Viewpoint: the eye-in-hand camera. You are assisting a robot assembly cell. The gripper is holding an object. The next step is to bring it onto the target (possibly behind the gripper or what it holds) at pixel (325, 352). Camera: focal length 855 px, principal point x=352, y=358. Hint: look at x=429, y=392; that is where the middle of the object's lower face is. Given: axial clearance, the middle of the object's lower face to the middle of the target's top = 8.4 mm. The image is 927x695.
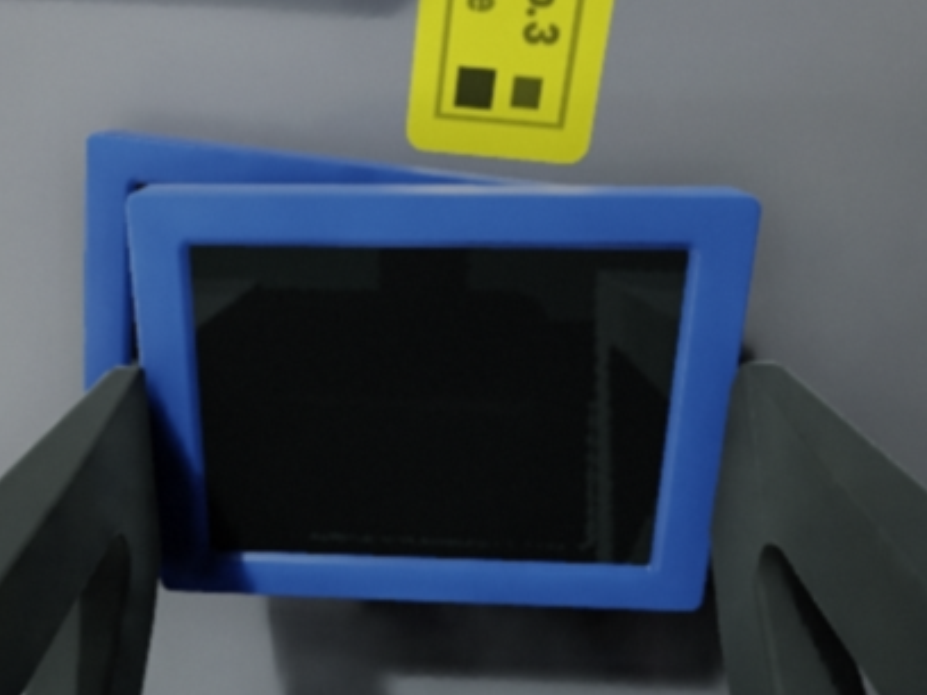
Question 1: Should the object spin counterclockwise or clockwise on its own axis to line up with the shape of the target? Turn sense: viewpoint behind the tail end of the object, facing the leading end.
Clockwise
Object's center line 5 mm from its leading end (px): x=429, y=412
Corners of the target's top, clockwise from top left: x=80, y=127, x=618, y=194, x=541, y=552, x=78, y=485
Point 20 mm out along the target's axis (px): x=298, y=426
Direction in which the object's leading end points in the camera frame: [0.07, -0.33, 0.94]
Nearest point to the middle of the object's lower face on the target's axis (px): x=315, y=380
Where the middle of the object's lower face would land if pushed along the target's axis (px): x=429, y=364
